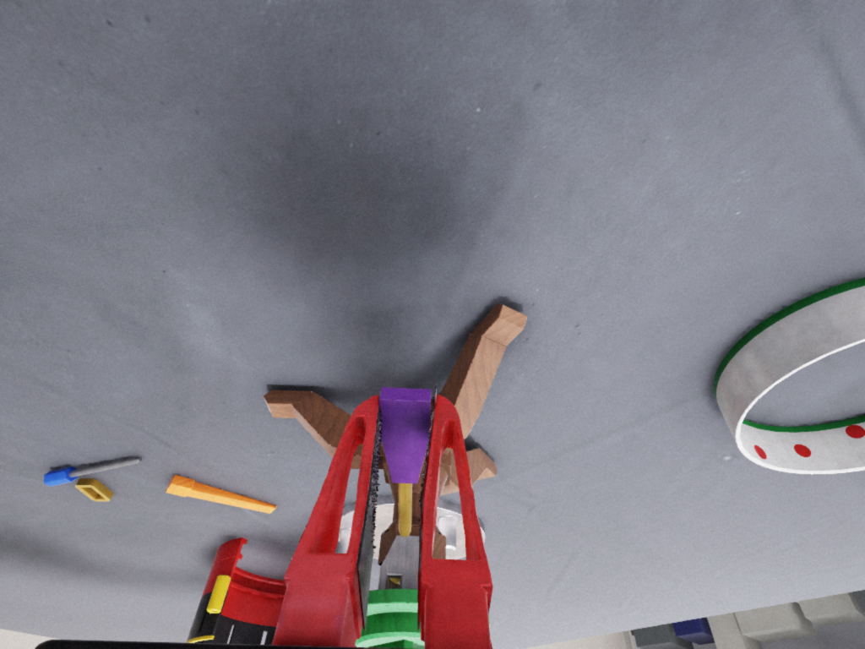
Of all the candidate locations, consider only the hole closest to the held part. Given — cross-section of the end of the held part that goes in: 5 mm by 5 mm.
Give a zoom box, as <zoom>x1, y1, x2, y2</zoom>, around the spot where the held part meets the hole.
<zoom>350, 480, 490, 620</zoom>
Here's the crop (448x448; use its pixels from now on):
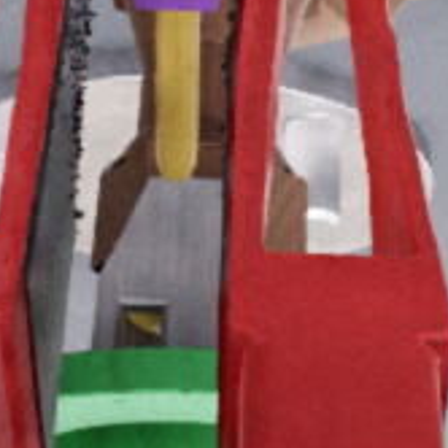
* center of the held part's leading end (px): (177, 166)
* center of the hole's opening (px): (141, 326)
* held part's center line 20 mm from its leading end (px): (177, 67)
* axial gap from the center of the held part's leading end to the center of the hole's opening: 29.8 mm
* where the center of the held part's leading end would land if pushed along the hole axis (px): (185, 251)
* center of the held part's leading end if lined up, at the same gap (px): (127, 246)
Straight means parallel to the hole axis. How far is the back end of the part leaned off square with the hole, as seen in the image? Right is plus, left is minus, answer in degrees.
3.7°
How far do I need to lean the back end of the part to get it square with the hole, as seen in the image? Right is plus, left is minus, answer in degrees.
-3.7°
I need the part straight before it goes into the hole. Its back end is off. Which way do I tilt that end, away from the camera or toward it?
Toward the camera.
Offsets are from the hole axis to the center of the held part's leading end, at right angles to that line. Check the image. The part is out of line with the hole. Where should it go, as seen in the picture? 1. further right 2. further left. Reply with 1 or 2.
2
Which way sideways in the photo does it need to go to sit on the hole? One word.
left
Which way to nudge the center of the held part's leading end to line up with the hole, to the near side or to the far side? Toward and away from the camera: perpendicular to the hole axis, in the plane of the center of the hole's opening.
near side
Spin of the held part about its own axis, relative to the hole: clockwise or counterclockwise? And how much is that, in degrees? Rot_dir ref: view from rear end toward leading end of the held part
counterclockwise, 0.5°
